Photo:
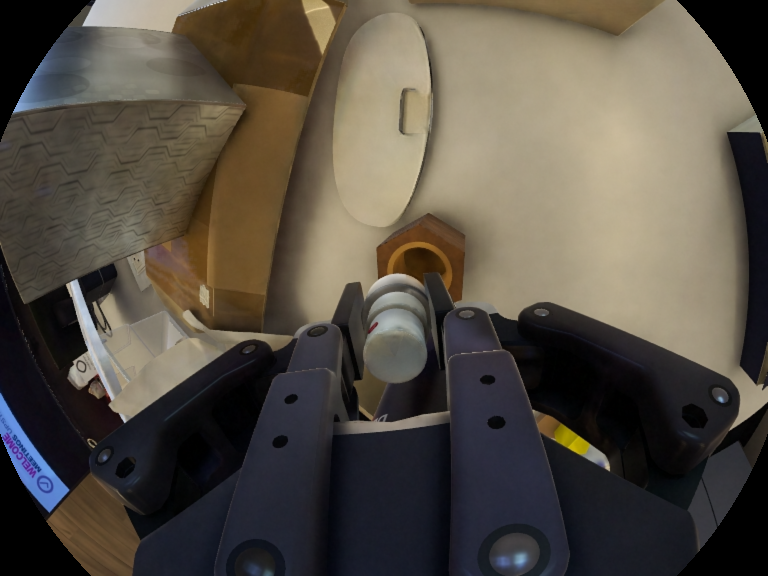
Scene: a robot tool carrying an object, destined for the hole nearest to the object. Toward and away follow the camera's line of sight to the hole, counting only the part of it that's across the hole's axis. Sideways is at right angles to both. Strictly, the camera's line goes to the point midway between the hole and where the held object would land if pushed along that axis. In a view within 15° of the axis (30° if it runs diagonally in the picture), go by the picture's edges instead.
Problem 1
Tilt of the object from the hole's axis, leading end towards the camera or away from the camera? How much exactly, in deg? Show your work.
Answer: Leading end at (397, 305)
30 mm back along its center line: (397, 334)
If it were straight, that would be at (376, 345)
The difference has a component of 17.4 px towards the camera
At about 2.39 px/mm, that's 17.4 / 2.39 = 7.3 mm
Its rear end leans asin(7.3 / 30) = 14° that way, so its leading end points away from the camera
=> away, 14°

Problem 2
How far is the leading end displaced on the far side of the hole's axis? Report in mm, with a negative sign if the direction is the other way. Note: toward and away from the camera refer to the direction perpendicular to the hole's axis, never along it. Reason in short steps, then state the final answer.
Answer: Leading end at (397, 305), hole at (419, 274)
Gap along the axis ≈ 34.3 mm
Pushed straight in, it lands at (413, 275)
Its miss has a component of 4.5 px away from the camera
Scale that way ≈ 1.73 px/mm
Offset = 4.5 / 1.73 = 2.6 mm
=> 2.6

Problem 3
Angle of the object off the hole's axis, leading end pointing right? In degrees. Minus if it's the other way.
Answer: -9
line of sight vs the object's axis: 18°
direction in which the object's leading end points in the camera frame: [0.05, -0.26, 0.97]
